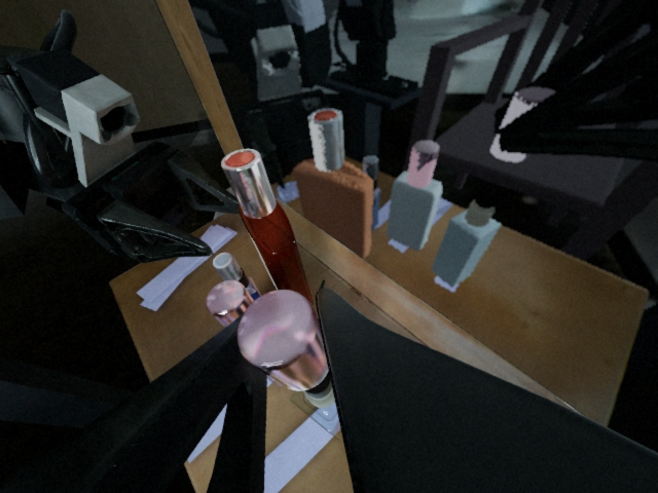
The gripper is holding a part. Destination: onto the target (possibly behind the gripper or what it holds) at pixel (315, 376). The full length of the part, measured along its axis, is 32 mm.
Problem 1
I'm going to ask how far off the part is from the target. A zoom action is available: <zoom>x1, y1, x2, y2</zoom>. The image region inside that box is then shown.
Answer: <zoom>230, 300, 360, 430</zoom>
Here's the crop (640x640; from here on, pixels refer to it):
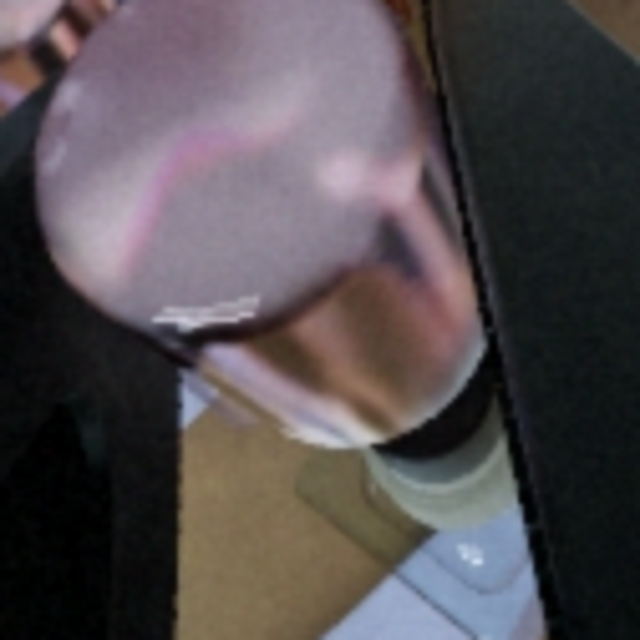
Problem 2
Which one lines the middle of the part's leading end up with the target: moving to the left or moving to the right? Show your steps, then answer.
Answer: Lower end at (357, 284), target at (420, 374)
Gap along the axis ≈ 25.2 mm
Pushed straight on, it lands at (410, 374)
Its miss has a component of 10.2 px to the left
Scale that way ≈ 12.19 px/mm
Offset = 10.2 / 12.19 = 0.8 mm
Final answer: right
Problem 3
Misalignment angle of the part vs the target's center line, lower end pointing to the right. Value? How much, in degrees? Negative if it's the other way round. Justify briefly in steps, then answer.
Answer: Lower end at (357, 284)
30 mm back along its center line: (222, 120)
If it were straight, that would be at (250, 98)
The difference has a component of 25.1 px to the left
At about 20.91 px/mm, that's 25.1 / 20.91 = 1.2 mm
Its top leans asin(1.2 / 30) = 2° that way, so its lower end points to the right
Final answer: +2
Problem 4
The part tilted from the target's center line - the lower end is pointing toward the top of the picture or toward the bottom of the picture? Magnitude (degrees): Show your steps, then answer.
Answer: Lower end at (357, 284)
30 mm back along its center line: (222, 120)
If it were straight, that would be at (250, 98)
The difference has a component of 20.5 px toward the bottom of the picture
At about 20.51 px/mm, that's 20.5 / 20.51 = 1.0 mm
Its top leans asin(1.0 / 30) = 2° that way, so its lower end points toward the top of the picture
Final answer: up, 2°
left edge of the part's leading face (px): (217, 289)
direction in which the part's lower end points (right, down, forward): [0.13, 0.61, 0.78]
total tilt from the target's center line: 3°
